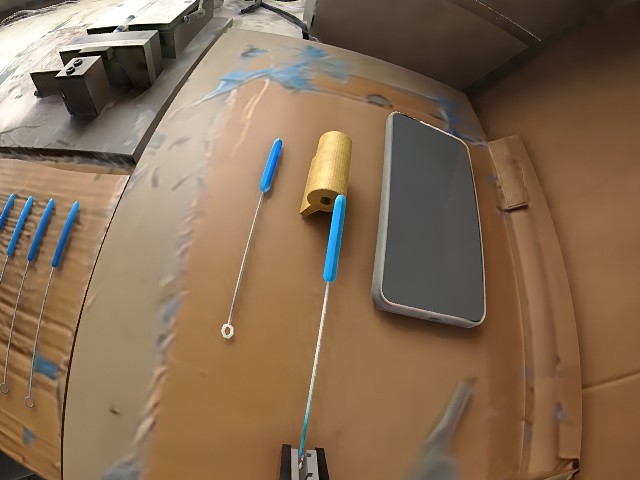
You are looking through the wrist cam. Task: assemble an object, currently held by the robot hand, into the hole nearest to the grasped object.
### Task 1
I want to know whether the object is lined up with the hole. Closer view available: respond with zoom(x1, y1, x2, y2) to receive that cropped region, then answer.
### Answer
zoom(290, 160, 390, 260)
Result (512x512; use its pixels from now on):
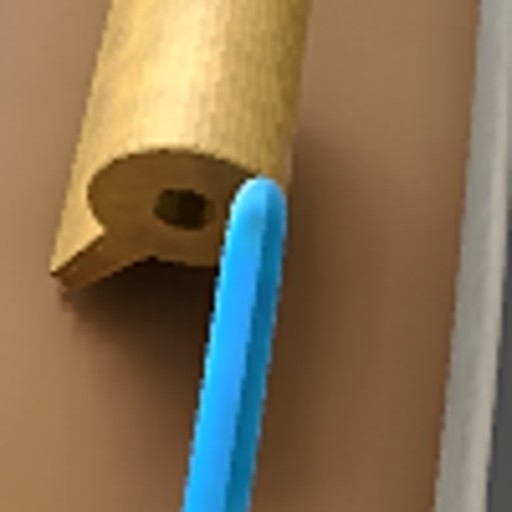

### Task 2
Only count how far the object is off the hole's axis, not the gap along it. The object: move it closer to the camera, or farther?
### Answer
Farther

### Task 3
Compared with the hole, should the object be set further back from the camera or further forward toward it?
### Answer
Further back

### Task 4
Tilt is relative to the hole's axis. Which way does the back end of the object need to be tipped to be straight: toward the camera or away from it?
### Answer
The back end needs to be tipped toward the camera.

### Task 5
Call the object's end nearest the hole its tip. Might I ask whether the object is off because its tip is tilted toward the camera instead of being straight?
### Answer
Yes
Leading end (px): (263, 184)
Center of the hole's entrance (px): (184, 209)
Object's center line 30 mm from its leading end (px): (222, 464)
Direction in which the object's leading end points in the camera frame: [0.16, -0.91, 0.38]
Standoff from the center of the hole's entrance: 0.14 cm
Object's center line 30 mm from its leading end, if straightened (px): (225, 454)
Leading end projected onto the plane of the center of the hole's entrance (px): (264, 173)
